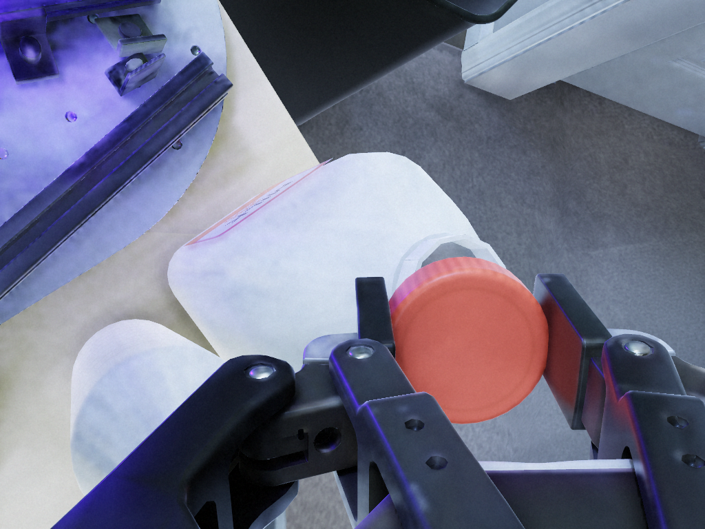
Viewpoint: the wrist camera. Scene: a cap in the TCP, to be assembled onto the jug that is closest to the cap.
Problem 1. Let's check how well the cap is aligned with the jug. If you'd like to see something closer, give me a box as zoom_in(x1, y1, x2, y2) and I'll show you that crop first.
zoom_in(260, 139, 650, 529)
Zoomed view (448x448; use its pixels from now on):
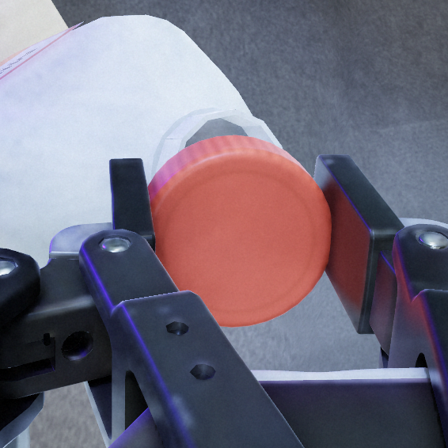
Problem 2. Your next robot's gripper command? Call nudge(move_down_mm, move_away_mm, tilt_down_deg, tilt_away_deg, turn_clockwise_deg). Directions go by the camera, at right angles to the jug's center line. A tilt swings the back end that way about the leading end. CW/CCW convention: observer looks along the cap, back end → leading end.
nudge(-10.5, 13.7, -19, 21, 0)
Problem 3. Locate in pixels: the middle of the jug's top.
(231, 176)
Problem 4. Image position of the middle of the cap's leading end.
(227, 220)
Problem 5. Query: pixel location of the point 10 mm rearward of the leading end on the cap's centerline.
(235, 237)
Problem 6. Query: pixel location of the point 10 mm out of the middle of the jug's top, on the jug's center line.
(254, 177)
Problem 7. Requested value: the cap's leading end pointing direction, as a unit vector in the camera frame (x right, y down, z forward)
[-0.01, -0.27, 0.96]
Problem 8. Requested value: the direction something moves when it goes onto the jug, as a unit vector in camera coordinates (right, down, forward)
[-0.39, 0.01, 0.92]
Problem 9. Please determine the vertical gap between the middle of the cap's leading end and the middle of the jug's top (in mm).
21 mm
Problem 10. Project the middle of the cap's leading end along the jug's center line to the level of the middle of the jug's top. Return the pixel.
(181, 213)
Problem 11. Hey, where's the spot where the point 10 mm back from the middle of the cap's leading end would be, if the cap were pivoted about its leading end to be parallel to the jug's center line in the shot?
(253, 224)
